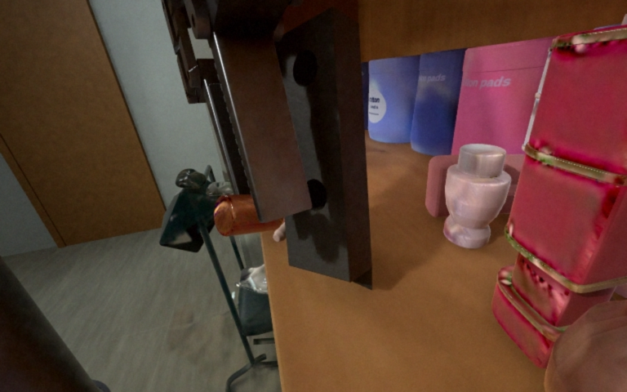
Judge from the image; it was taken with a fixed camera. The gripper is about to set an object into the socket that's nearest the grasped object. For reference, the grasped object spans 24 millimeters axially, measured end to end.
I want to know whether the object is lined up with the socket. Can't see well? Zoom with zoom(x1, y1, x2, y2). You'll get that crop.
zoom(200, 110, 390, 300)
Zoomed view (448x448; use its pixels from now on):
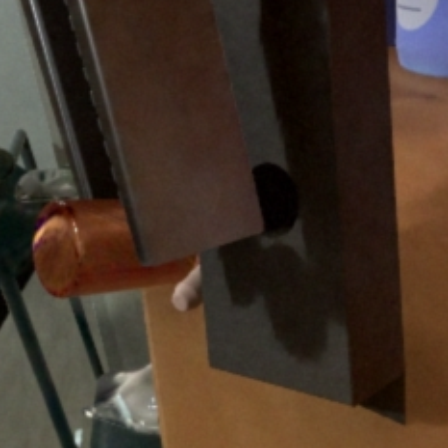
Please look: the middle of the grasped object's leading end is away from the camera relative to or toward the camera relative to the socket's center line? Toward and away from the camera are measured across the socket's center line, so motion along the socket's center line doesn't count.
Away
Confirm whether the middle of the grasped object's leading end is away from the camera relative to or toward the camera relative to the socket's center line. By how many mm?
Away, 2.7 mm
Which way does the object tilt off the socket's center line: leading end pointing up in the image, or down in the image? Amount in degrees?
Down, 7.8°
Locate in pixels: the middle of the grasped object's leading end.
[173, 241]
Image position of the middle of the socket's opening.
[269, 200]
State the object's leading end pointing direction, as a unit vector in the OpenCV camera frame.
[0.67, 0.00, 0.74]
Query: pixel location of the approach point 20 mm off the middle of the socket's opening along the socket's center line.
[202, 215]
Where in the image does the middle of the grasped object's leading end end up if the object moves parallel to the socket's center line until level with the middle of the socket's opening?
[264, 219]
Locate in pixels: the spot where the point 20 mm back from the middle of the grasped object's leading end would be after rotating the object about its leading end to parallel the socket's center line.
[80, 264]
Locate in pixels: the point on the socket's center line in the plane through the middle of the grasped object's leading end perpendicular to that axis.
[178, 219]
